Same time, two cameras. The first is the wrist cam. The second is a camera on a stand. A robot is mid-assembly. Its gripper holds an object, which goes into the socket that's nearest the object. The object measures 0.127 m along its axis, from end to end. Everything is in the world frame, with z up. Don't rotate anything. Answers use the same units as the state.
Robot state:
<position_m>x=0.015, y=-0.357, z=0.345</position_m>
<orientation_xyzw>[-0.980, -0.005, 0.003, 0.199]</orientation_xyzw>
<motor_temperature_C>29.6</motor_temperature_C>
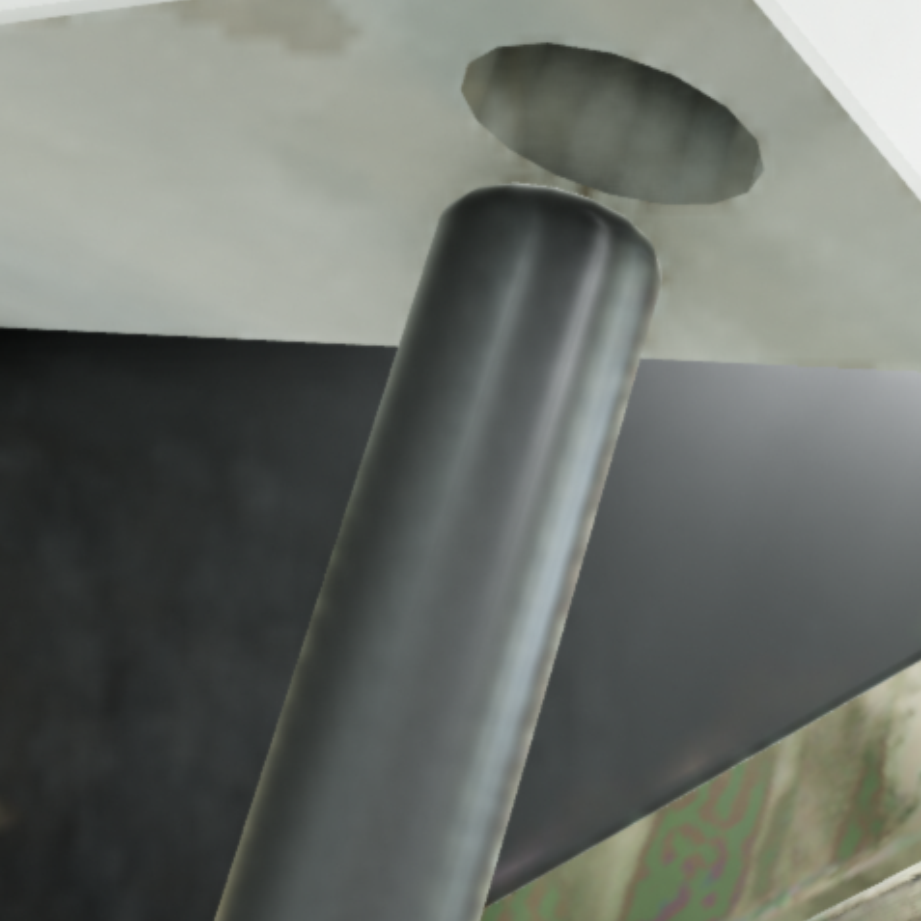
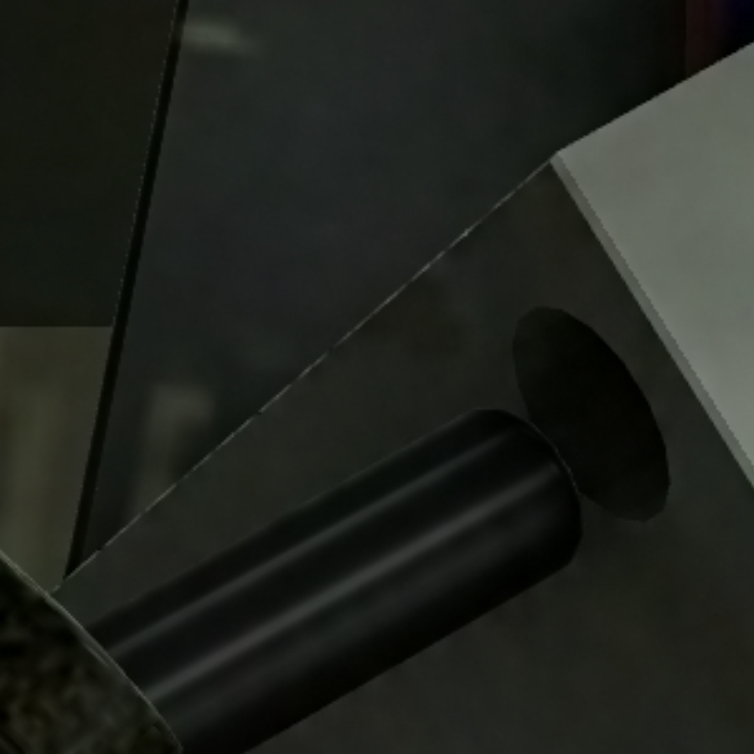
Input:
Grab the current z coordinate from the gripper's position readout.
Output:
0.345 m
